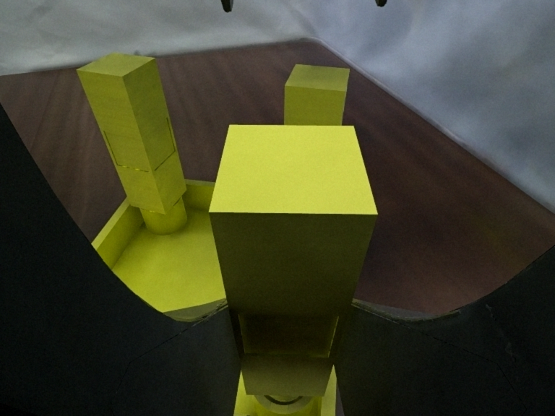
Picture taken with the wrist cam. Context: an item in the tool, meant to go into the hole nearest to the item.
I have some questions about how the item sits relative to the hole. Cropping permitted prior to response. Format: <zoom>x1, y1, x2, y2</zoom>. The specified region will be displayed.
<zoom>180, 216, 380, 416</zoom>
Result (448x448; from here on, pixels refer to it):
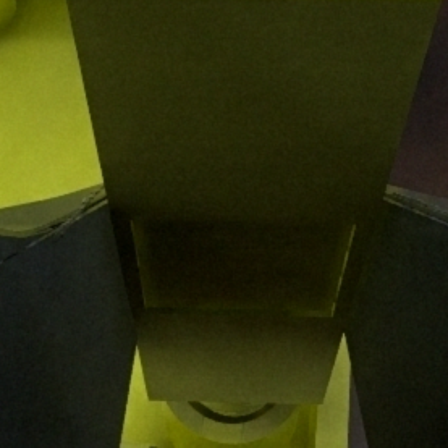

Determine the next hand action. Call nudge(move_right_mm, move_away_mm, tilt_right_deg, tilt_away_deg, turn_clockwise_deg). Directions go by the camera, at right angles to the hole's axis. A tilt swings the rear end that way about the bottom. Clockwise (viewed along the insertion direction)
nudge(-0.7, 1.7, 0, 1, 0)

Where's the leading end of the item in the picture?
(234, 363)

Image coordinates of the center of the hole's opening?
(231, 359)

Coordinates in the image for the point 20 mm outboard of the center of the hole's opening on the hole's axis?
(233, 319)

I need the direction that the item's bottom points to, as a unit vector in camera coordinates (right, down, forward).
[0.00, 0.72, 0.70]

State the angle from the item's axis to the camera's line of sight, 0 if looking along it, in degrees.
18.8°

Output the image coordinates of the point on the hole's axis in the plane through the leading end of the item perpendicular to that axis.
(231, 354)

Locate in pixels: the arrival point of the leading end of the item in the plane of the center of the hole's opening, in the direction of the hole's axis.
(234, 367)
